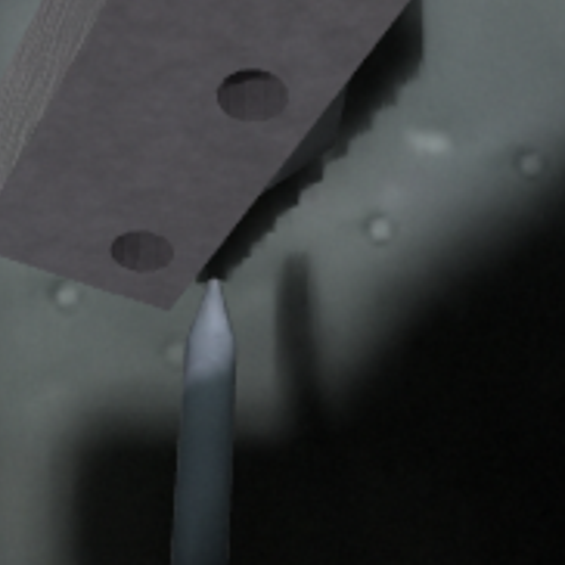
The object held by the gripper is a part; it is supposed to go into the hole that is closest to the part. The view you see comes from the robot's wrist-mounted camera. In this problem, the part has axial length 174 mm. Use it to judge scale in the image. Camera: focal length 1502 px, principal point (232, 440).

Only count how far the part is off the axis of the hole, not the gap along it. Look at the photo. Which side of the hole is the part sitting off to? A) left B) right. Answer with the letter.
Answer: A
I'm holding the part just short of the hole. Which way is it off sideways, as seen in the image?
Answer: Left.
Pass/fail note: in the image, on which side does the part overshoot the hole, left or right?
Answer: Left
